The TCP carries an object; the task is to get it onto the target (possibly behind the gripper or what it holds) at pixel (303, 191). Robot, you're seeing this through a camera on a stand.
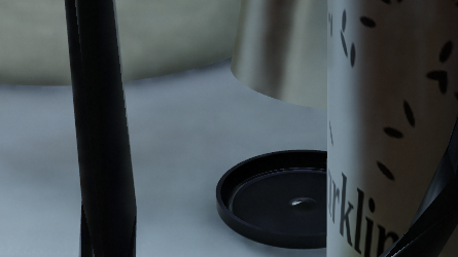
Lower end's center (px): (315, 79)
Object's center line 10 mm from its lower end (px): (323, 28)
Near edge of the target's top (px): (302, 235)
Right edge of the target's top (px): (391, 191)
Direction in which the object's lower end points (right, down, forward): [-0.14, 0.93, 0.34]
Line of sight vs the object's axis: 71°
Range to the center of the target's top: 58.0 cm
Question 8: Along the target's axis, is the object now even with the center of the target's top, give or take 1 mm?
No
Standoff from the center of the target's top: 22.6 mm
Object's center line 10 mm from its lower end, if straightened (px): (315, 31)
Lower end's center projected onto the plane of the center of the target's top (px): (314, 186)
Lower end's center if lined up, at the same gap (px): (303, 84)
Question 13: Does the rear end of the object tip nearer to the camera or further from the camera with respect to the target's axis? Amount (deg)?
Further, 8°
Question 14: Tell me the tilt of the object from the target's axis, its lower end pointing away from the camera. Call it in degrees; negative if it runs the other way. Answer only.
-8
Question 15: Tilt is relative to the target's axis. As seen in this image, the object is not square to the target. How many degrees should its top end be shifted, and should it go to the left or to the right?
9 degrees, to the left
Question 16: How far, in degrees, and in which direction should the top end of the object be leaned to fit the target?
9° to the left
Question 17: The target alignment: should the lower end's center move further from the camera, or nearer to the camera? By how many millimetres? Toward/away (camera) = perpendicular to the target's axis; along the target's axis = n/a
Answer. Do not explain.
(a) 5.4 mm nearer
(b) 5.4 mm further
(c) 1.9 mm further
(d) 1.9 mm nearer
d
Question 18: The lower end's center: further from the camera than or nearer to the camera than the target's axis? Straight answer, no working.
Further
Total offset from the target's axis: 2.9 mm
